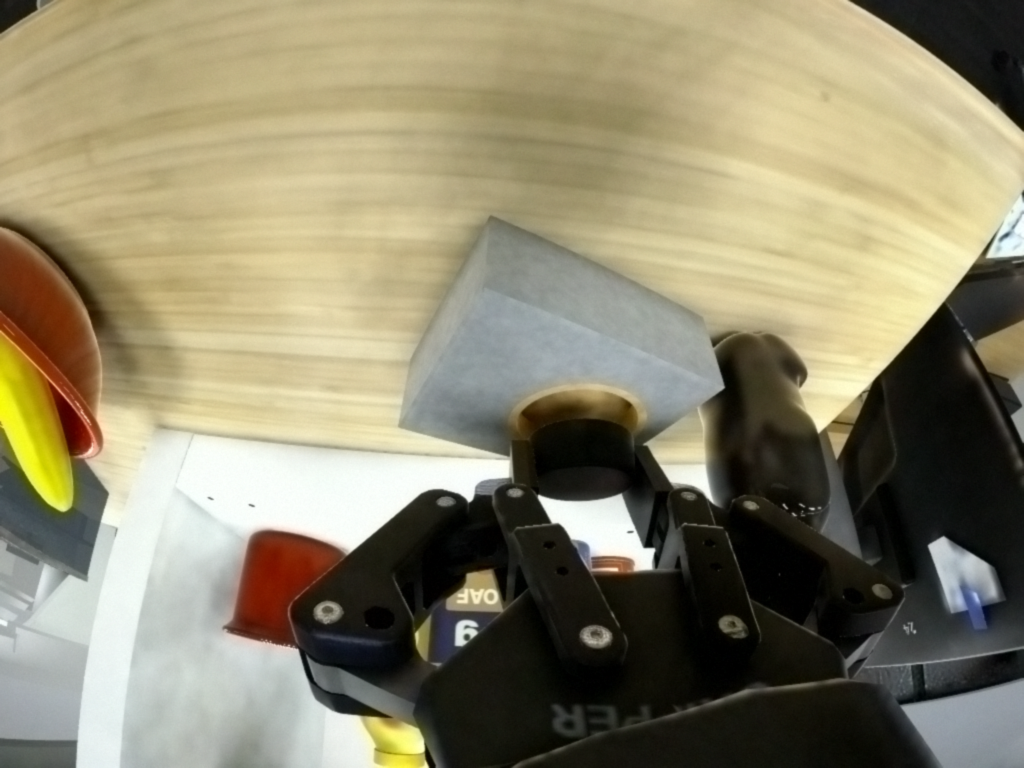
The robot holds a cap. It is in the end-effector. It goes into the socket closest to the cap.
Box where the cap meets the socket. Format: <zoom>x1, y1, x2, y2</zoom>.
<zoom>470, 340, 690, 560</zoom>
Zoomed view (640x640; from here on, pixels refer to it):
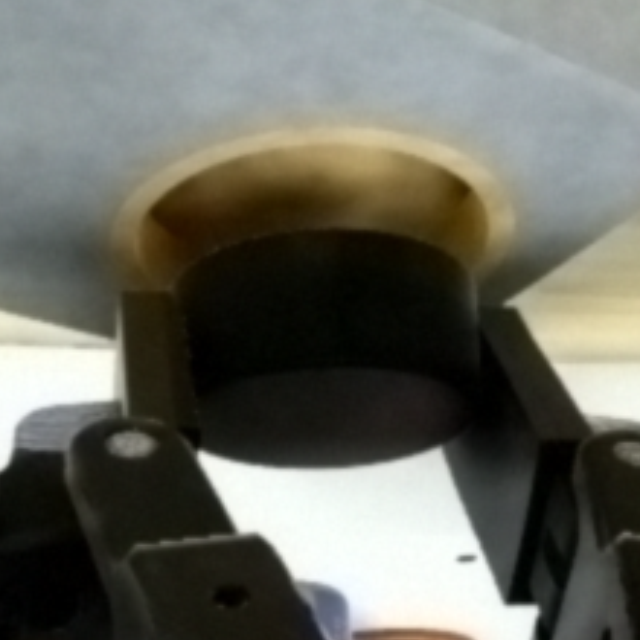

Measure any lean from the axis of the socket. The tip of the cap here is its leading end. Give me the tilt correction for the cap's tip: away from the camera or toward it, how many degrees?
Away from the camera, 3°

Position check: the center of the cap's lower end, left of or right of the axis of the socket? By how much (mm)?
0.6 mm right

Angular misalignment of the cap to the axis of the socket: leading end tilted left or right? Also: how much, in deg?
1 deg right

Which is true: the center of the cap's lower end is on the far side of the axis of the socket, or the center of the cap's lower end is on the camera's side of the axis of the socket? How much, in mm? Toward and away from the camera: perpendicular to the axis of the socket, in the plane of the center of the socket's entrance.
6.3 mm to the far side

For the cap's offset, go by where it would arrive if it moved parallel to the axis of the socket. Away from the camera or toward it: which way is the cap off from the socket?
away

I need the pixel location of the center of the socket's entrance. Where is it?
[313, 246]

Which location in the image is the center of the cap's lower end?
[320, 299]

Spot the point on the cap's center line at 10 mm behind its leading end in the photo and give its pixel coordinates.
[323, 373]

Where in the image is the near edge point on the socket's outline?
[305, 144]

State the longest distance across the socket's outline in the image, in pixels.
355

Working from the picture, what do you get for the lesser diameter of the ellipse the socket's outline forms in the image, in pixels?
183

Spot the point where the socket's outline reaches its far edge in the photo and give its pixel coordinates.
[318, 328]

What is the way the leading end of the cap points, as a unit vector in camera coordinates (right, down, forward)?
[0.03, -0.84, 0.54]

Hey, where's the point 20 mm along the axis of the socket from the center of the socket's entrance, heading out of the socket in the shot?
[322, 393]

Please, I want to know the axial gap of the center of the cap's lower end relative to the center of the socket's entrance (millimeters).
4.1

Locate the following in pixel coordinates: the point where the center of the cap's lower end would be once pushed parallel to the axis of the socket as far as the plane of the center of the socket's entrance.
[319, 271]

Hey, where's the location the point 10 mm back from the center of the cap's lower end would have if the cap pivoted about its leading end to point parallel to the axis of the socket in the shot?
[325, 371]
